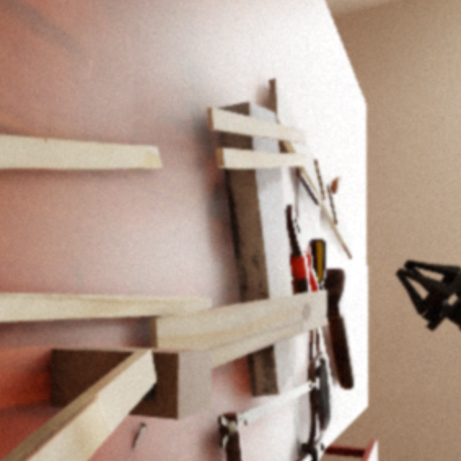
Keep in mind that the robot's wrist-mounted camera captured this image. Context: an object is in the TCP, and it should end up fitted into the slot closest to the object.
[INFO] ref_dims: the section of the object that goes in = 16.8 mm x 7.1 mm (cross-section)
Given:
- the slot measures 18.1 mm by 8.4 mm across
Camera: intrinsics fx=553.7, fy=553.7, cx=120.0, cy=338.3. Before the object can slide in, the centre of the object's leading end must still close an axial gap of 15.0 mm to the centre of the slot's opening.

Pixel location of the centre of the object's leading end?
[148, 365]
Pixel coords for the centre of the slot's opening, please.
[148, 383]
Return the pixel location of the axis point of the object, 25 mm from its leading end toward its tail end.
[128, 384]
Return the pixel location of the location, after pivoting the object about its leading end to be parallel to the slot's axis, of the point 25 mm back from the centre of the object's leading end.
[120, 368]
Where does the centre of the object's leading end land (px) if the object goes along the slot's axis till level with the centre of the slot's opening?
[162, 363]
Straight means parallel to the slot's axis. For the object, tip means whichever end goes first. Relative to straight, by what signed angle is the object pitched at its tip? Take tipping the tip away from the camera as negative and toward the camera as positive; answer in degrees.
-6°
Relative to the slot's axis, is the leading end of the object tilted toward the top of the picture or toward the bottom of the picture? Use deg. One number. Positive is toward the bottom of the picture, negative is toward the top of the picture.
-16
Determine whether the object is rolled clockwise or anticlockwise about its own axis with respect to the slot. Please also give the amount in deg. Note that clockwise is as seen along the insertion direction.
4° anticlockwise
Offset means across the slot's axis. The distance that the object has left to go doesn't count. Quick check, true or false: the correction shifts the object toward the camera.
False
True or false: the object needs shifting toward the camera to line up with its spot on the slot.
False
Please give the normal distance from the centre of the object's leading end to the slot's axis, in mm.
12.6
